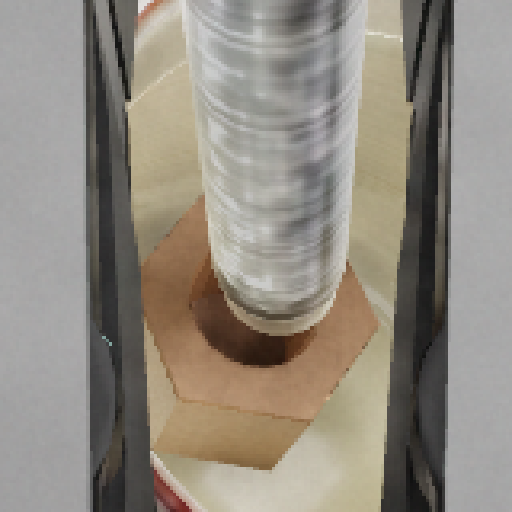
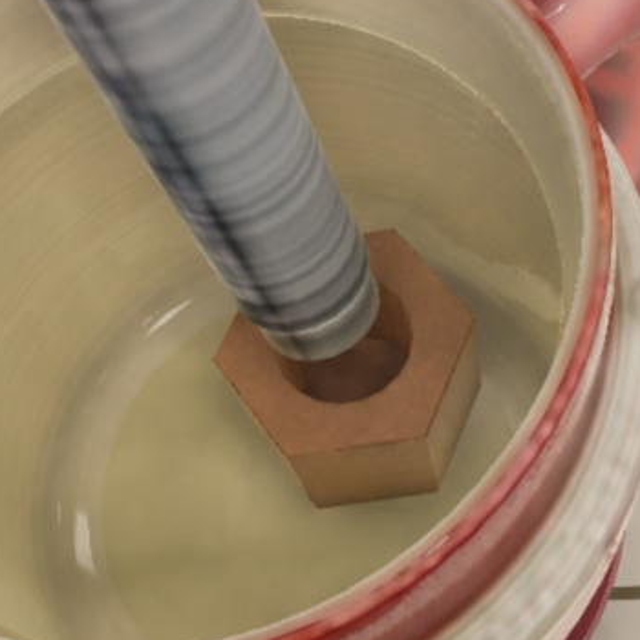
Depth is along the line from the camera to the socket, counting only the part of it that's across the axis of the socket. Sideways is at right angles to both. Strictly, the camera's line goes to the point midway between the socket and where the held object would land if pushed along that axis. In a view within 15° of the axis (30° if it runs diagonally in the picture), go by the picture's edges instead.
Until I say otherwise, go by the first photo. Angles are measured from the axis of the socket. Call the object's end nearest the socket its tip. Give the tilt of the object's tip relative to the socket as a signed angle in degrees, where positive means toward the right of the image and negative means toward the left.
+12°
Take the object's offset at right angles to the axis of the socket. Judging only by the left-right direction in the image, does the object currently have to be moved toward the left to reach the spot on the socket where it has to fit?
Yes
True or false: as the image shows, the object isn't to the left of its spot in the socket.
True
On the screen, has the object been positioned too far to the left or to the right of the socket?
It has been positioned too far to the right.
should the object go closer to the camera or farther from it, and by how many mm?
farther from the camera, 1.2 mm
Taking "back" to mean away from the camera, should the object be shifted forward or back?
back
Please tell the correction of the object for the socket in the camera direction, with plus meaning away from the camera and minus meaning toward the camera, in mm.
+1.2 mm
